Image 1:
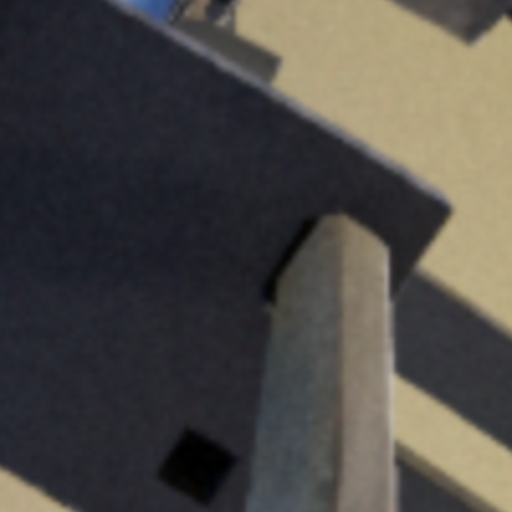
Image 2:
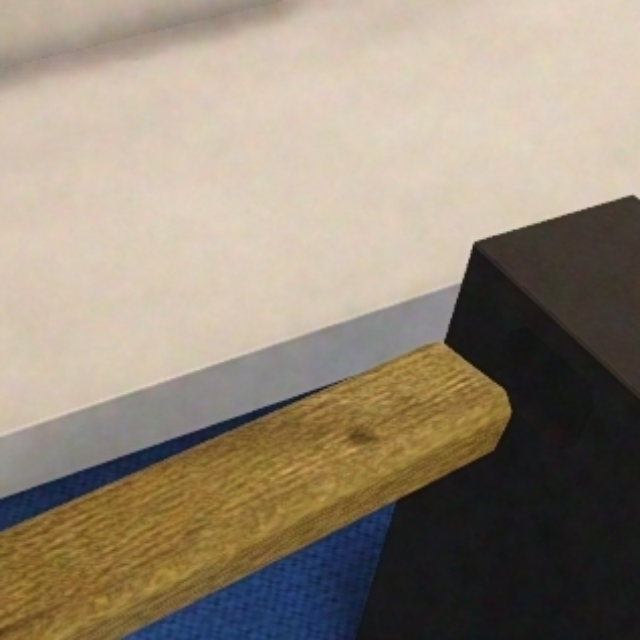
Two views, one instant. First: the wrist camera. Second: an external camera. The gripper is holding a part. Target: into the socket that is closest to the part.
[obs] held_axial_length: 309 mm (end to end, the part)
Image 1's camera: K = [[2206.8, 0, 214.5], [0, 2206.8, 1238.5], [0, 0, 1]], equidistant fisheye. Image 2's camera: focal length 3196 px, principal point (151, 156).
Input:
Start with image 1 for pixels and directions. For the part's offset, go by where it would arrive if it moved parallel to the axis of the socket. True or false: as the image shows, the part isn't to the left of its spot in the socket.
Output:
True
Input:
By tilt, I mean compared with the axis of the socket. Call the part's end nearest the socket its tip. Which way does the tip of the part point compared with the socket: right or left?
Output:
Right
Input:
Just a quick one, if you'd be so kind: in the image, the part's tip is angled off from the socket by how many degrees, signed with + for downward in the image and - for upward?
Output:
-9°
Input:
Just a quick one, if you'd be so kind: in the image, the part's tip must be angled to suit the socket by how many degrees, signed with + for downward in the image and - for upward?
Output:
+9°
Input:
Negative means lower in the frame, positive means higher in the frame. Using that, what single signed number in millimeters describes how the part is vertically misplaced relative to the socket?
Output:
+3 mm
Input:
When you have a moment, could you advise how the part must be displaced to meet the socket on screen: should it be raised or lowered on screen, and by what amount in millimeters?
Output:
Lowered, 3 mm
